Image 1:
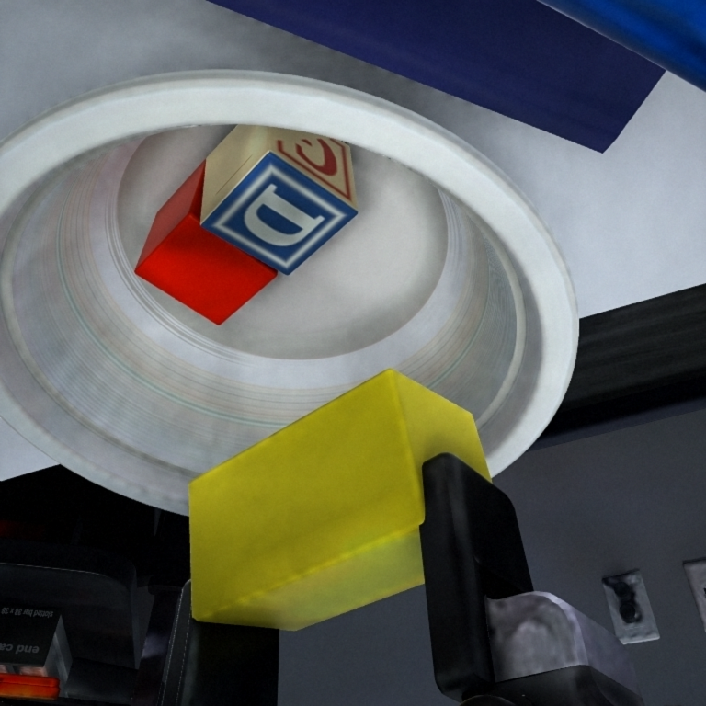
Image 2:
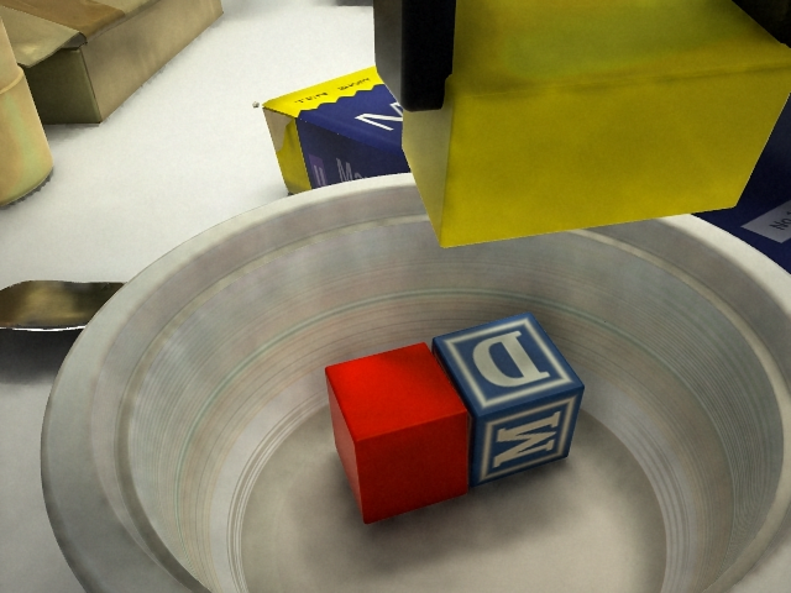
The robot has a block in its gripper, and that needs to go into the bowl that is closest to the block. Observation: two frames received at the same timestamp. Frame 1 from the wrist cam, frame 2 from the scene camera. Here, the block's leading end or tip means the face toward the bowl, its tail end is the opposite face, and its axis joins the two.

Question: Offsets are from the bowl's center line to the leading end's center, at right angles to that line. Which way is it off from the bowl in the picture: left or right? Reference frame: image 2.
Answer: Right

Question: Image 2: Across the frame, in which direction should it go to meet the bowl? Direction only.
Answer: left

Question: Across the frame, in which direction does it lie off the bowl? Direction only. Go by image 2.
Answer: right

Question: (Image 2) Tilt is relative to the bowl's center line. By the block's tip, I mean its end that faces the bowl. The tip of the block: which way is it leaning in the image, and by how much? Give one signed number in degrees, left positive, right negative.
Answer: 6°

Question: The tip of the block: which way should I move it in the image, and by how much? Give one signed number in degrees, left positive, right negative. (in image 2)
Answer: -6°

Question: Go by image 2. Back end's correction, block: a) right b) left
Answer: b

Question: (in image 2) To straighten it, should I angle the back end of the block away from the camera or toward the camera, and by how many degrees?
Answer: Away from the camera, 13 degrees

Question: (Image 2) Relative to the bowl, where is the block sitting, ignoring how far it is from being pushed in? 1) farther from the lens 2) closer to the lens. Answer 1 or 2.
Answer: 1

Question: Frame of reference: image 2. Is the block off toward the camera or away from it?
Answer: away

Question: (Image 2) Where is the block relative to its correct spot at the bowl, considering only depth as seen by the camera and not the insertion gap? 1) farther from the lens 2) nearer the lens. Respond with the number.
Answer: 1
